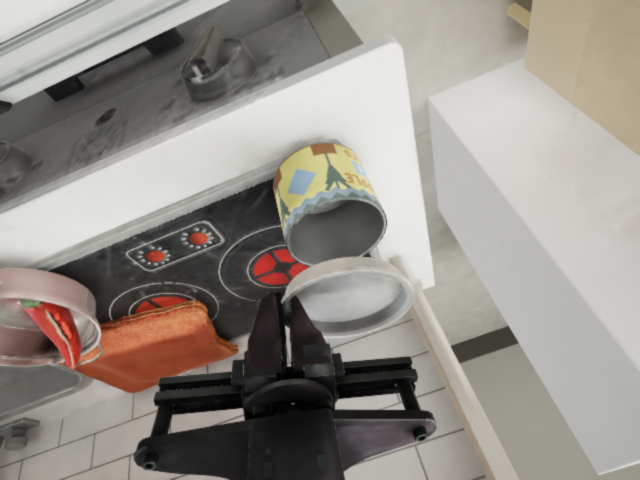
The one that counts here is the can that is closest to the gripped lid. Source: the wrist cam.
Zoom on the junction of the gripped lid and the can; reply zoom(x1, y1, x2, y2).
zoom(140, 60, 430, 350)
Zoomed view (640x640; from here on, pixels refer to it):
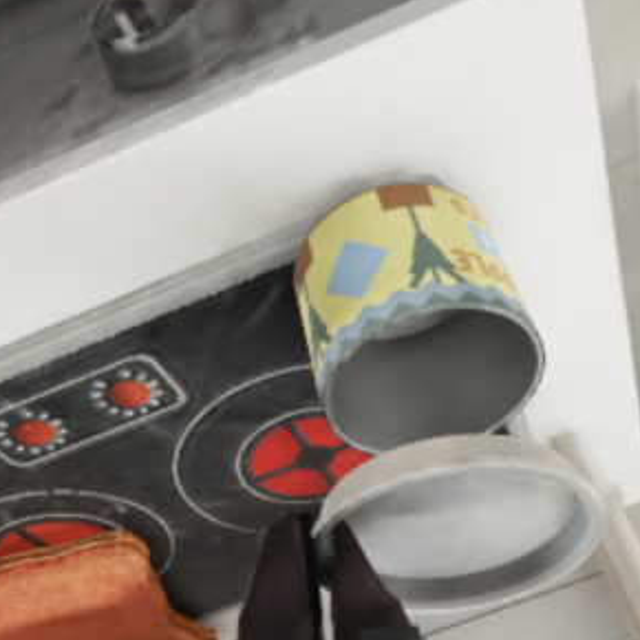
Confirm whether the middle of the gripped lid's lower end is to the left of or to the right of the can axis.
left
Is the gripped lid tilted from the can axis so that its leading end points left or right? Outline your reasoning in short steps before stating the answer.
Leading end at (450, 510)
10 mm back along its center line: (457, 550)
If it were straight, that would be at (462, 548)
The difference has a component of 5.6 px left
At about 4.64 px/mm, that's 5.6 / 4.64 = 1.2 mm
Its back end leans asin(1.2 / 10) = 7° that way, so its leading end points right
So: right
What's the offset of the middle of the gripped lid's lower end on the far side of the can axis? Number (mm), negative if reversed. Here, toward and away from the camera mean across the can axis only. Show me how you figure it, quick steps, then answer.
Leading end at (450, 510), can at (435, 388)
Gap along the axis ≈ 48.5 mm
Pushed straight in, it lands at (401, 354)
Its miss has a component of 42.4 px to the near side
Scale that way ≈ 2.41 px/mm
Offset = 42.4 / 2.41 = 17.6 mm
So: -17.6
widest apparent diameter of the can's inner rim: 215 px
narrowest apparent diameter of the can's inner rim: 134 px
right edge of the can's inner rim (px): (538, 354)
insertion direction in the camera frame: [-0.22, -0.75, 0.63]
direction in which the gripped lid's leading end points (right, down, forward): [-0.11, -0.78, 0.62]
